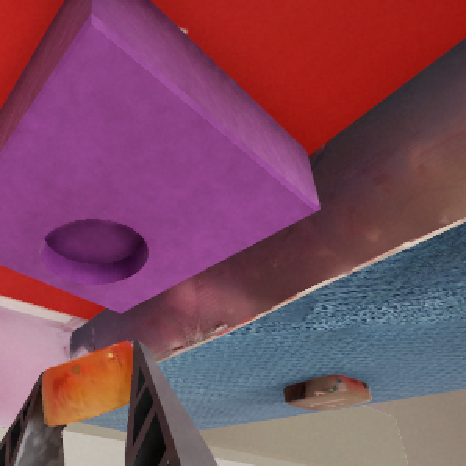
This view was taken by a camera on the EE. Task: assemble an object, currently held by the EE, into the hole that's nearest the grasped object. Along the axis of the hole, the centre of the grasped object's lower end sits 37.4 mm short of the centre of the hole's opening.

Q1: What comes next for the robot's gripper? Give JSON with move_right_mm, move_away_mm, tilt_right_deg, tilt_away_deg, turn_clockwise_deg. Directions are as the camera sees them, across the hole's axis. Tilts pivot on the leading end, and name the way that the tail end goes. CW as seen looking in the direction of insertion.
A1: {"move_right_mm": 1.4, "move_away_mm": -3.1, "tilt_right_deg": -22, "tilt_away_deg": -23, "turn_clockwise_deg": 0}
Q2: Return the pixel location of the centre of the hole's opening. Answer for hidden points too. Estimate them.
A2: (93, 255)
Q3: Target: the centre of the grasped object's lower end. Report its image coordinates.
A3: (85, 355)
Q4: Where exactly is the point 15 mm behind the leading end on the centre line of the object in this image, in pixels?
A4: (101, 398)
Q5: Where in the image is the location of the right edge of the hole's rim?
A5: (148, 257)
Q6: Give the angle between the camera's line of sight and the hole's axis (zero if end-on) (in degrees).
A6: 55 degrees
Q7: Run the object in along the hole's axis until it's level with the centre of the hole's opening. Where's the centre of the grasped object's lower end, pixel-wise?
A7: (89, 260)
